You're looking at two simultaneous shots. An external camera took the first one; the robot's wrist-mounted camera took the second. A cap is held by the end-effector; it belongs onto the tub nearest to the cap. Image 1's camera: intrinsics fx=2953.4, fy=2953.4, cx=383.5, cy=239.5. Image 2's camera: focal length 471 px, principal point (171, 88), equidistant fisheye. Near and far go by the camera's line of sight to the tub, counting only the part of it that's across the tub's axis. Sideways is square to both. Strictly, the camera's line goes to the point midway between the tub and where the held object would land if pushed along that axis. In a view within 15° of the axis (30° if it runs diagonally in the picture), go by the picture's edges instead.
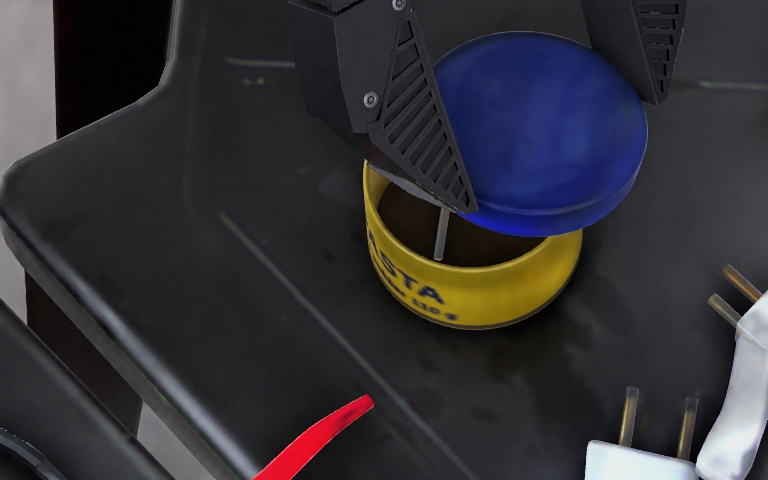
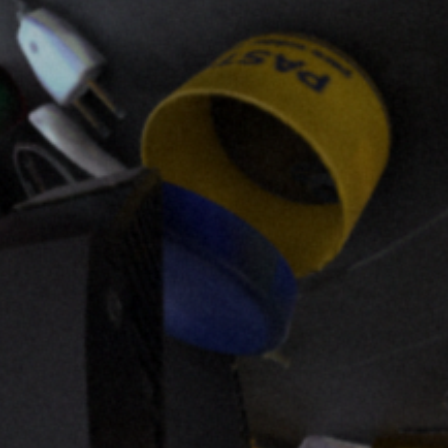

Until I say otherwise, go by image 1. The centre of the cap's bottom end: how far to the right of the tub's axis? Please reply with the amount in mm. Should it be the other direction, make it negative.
16.4

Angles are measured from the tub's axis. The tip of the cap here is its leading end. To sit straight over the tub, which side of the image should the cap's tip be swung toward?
Right

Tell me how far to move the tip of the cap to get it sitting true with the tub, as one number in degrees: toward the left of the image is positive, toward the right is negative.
-4°

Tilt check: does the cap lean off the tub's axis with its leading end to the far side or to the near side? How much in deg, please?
10 degrees to the near side

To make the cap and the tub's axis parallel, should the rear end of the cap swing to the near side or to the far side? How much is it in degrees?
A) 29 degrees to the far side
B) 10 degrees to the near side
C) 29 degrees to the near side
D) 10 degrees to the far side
B

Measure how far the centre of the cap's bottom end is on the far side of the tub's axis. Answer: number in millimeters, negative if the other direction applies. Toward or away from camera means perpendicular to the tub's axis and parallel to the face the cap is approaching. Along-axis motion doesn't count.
1.0

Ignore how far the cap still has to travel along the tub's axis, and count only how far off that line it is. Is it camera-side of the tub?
No.
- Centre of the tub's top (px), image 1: (470, 174)
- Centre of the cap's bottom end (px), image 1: (526, 148)
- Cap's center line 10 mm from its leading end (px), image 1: (529, 127)
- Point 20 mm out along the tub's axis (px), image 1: (470, 142)
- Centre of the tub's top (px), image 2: (233, 196)
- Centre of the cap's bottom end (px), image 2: (185, 255)
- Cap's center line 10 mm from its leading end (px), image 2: (168, 284)
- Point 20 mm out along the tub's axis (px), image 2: (194, 243)
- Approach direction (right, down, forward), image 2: [0.57, -0.45, 0.69]
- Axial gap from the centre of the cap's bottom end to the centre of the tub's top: 14.8 mm
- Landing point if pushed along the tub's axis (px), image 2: (212, 223)
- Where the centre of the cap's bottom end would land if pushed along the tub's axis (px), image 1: (525, 172)

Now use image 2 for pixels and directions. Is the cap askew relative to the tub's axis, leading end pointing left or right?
Left

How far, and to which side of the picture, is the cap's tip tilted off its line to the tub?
9° to the left
